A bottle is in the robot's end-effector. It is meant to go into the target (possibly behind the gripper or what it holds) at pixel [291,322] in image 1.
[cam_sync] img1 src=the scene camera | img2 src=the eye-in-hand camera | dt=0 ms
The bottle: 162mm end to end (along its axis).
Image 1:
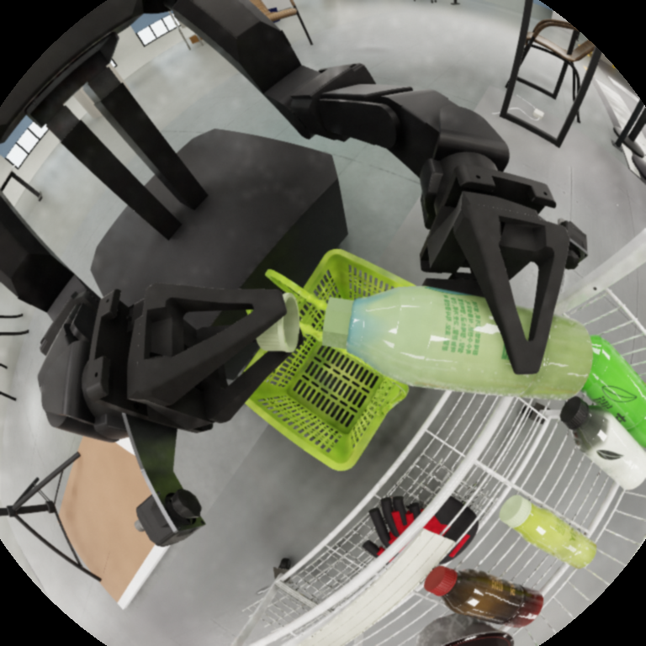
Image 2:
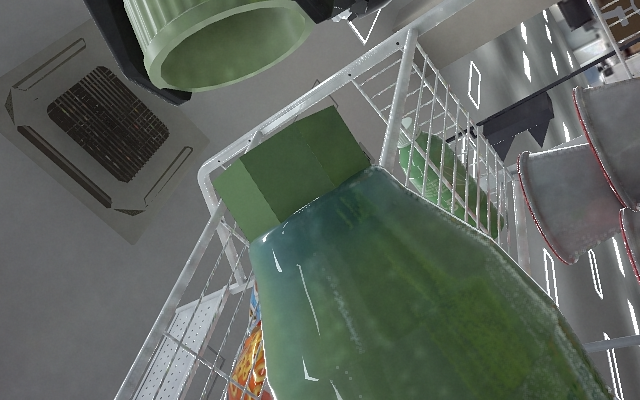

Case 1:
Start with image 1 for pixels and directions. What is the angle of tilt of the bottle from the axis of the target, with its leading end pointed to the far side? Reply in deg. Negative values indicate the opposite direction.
-3
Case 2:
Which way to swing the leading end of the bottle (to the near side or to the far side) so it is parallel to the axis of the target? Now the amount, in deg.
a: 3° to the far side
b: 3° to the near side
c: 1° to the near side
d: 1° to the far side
a
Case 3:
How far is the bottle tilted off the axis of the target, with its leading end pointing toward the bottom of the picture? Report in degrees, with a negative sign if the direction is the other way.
-10
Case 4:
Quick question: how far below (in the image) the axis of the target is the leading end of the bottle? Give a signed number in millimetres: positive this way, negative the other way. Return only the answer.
0
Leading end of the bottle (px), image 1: [326, 321]
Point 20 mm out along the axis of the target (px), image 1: [327, 321]
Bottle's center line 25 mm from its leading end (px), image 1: [373, 329]
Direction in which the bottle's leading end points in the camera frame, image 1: [-0.98, -0.15, 0.12]
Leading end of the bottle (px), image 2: [275, 146]
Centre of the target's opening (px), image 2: [234, 51]
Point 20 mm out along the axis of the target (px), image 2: [276, 149]
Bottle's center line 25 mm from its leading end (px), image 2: [349, 261]
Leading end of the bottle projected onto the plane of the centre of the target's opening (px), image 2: [234, 50]
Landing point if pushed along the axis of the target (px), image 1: [291, 322]
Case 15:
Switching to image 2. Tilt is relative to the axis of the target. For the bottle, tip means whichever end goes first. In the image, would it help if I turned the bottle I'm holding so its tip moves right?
Yes
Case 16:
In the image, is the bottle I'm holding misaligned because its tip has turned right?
No
